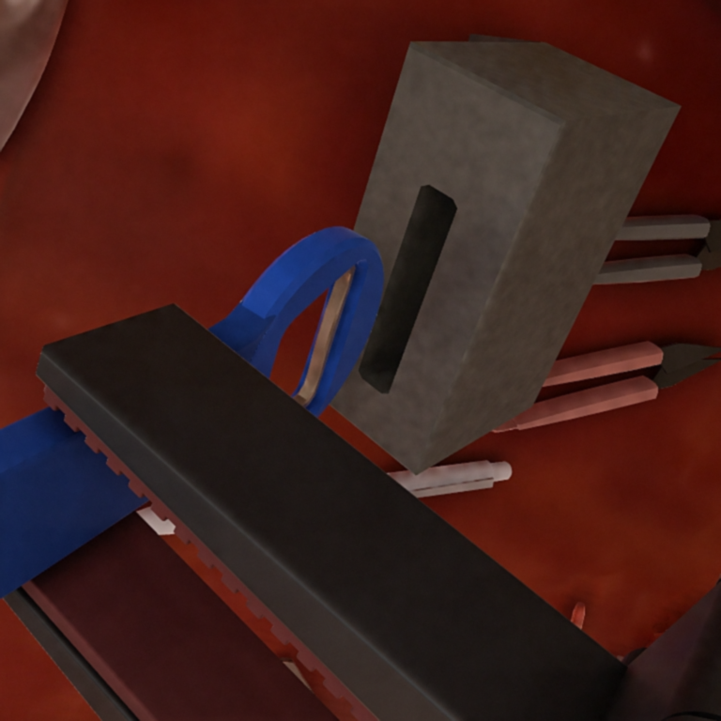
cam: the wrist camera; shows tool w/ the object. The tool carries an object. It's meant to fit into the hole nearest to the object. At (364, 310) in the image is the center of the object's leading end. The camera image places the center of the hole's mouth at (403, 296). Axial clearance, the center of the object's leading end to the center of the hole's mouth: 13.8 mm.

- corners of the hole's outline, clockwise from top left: (422, 180), (459, 203), (386, 397), (356, 374)
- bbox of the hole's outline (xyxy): [356, 180, 459, 397]

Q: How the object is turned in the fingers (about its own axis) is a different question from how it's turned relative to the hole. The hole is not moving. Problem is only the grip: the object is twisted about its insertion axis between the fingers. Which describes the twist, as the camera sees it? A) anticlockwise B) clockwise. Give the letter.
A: A

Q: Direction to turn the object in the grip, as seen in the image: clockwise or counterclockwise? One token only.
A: clockwise
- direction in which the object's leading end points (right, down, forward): [0.52, -0.34, 0.78]

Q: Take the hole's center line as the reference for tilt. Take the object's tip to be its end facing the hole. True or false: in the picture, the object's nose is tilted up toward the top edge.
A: True
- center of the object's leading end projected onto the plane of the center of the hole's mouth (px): (404, 297)
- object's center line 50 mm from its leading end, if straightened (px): (176, 374)

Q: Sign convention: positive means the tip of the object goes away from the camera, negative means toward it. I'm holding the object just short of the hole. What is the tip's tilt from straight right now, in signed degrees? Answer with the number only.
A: 7

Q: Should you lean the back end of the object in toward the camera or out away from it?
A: away
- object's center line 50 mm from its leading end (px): (210, 397)
